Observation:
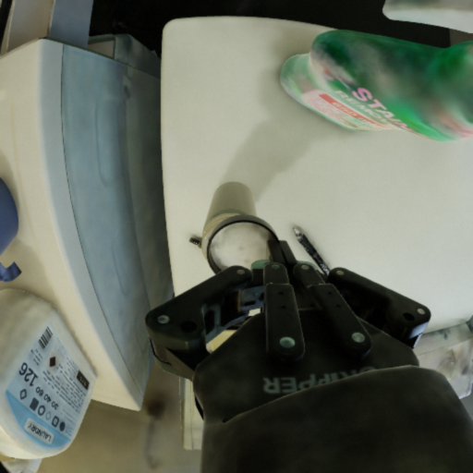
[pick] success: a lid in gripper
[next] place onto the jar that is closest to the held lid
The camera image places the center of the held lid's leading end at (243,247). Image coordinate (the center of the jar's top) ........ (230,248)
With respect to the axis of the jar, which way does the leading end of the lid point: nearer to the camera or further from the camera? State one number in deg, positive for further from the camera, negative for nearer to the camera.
6

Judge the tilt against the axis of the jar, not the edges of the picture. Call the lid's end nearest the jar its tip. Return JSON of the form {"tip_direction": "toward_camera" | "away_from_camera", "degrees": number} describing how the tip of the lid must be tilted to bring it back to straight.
{"tip_direction": "toward_camera", "degrees": 6}

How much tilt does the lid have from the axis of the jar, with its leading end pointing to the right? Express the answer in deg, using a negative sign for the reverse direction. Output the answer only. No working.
0

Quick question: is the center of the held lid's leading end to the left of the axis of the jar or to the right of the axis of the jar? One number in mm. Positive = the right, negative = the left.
9.8

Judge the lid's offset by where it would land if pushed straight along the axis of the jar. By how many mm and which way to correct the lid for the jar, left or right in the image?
9.8 mm left

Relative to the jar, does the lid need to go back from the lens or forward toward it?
Back from the lens, 2.9 mm.

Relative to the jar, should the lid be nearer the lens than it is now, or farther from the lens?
Farther

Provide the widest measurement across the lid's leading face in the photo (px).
70

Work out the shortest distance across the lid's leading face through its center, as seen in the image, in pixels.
62

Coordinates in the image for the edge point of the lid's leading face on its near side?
(244,213)

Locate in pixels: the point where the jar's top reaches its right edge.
(260,248)

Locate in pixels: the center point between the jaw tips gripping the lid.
(276,252)

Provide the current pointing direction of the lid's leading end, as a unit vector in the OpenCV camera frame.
[0.00, -0.38, 0.93]

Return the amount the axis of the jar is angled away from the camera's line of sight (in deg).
31

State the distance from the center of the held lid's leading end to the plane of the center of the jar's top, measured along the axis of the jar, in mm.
2.8

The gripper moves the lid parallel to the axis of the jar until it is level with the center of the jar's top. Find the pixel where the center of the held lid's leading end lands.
(243,245)
